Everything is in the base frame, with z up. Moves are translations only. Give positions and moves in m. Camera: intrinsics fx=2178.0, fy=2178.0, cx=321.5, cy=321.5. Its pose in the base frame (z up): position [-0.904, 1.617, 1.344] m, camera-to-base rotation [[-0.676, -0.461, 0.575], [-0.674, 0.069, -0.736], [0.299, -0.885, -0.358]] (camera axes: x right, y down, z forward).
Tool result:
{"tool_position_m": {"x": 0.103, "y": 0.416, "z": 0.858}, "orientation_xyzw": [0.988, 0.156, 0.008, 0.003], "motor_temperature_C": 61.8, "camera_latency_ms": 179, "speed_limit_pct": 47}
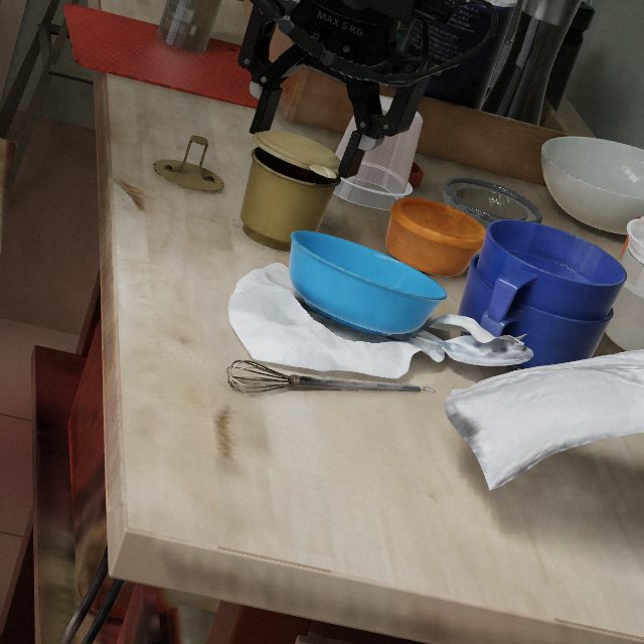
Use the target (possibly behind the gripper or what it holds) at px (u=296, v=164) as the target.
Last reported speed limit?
47%
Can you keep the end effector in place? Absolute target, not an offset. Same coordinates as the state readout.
{"x": 0.103, "y": 0.416, "z": 0.858}
